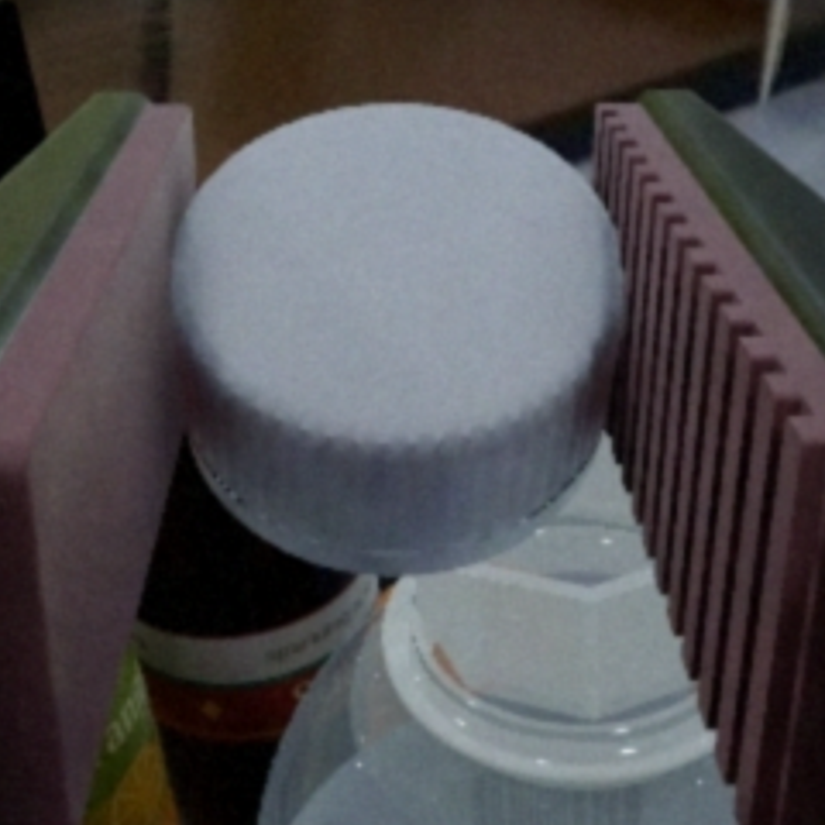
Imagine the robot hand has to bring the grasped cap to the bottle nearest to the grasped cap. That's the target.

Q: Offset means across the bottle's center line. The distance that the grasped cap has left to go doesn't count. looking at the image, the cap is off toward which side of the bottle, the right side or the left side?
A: the left side
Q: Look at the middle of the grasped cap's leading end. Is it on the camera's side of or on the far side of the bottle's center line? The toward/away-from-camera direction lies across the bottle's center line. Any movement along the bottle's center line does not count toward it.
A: far side
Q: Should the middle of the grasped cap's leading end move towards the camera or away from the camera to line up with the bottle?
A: towards
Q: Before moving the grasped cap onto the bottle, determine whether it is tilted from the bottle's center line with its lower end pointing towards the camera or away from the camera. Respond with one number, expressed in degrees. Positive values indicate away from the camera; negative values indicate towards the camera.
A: +19.3
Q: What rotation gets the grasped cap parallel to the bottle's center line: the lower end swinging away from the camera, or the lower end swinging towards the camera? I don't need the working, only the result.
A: towards
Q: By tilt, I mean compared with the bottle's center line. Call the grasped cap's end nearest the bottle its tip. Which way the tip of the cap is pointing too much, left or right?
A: It points too much to the left.
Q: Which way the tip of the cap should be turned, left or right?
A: It should be turned to the right.
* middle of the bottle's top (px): (576, 487)
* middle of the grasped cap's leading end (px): (394, 394)
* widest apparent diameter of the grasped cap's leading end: 419 px
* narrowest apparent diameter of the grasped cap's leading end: 336 px
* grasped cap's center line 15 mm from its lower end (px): (396, 254)
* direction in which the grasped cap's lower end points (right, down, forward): [0.01, 0.57, 0.82]
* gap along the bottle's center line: 8.1 mm
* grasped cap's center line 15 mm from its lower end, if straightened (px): (376, 207)
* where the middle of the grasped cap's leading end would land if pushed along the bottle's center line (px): (402, 483)
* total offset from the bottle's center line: 13.0 mm
